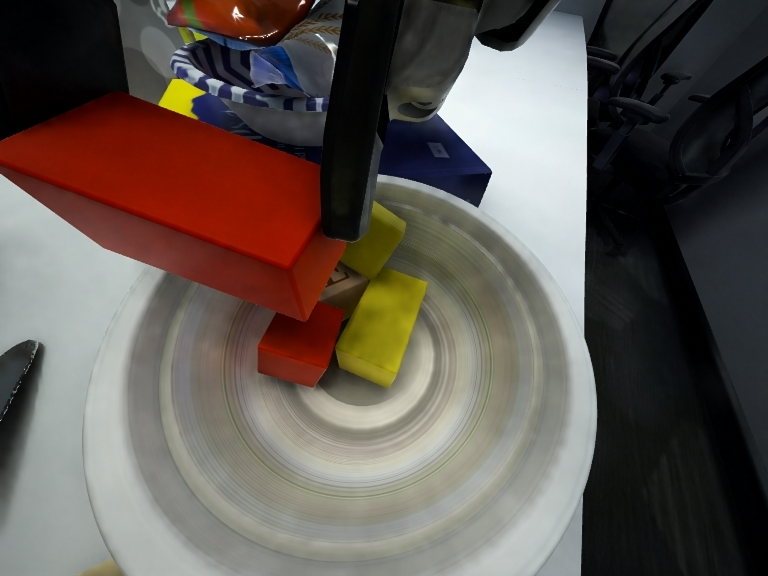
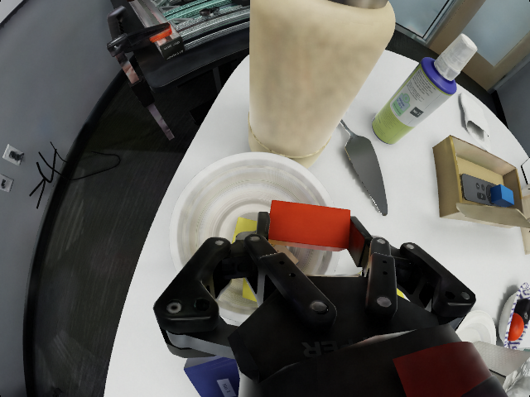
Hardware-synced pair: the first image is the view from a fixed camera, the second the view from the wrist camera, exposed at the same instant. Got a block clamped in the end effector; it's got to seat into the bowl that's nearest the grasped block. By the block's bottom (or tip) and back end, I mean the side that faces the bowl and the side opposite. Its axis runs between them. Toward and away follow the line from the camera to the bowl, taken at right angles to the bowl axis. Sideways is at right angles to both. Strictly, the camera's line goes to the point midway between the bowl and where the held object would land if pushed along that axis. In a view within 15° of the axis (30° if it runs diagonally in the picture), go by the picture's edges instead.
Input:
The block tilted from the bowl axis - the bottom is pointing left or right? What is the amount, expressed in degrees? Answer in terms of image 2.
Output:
right, 5 deg

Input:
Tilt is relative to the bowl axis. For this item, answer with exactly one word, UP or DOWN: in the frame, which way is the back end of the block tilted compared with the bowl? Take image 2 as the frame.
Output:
UP

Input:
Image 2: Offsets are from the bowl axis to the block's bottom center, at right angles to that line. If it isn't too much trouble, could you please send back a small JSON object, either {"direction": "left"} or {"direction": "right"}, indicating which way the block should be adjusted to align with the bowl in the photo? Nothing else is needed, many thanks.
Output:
{"direction": "left"}

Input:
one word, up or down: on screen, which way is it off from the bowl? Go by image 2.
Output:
up

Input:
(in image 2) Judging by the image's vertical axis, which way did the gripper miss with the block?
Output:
Up
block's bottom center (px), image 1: [237, 247]
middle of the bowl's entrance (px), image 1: [366, 291]
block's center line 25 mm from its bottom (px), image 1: [192, 173]
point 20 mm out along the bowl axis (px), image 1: [369, 253]
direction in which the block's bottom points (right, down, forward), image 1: [-0.17, 0.47, 0.87]
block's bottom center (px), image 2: [305, 230]
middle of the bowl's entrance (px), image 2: [255, 234]
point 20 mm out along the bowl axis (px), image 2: [256, 232]
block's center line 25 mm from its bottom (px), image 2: [310, 223]
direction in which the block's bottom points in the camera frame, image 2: [0.04, 0.33, 0.94]
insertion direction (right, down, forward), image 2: [-0.06, 0.24, 0.97]
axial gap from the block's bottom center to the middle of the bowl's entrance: 14.6 mm
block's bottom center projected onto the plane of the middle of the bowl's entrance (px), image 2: [301, 232]
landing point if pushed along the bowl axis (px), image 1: [255, 276]

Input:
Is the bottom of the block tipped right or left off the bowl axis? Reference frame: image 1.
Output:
left

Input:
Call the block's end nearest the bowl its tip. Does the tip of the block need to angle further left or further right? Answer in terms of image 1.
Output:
Further right
